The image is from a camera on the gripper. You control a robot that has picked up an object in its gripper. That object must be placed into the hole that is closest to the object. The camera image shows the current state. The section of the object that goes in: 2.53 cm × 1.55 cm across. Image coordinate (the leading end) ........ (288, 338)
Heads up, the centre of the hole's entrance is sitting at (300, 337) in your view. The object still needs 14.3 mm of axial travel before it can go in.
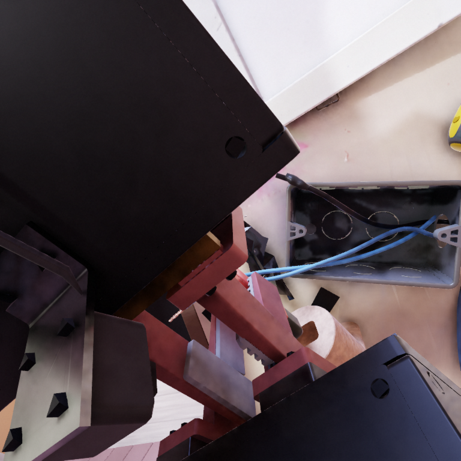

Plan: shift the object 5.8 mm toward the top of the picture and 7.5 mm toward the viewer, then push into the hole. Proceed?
No. That move goes the wrong way. Swing the object's tail end 6 degrees toward the viewer, pivoting on its leading end. Roll it 9 degrees clockwise, as seen from its tail end. Shift the object 5.8 mm toward the top of the picture and 7.5 mm away from the viewer. Then guide it straight in.
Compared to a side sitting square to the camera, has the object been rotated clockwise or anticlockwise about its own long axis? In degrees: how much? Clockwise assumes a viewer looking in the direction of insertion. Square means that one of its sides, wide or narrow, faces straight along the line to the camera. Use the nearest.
Clockwise, 20 degrees
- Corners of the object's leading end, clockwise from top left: (272, 343), (298, 319), (305, 333), (277, 358)
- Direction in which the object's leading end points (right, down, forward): [0.73, 0.64, 0.24]
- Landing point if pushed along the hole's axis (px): (301, 350)
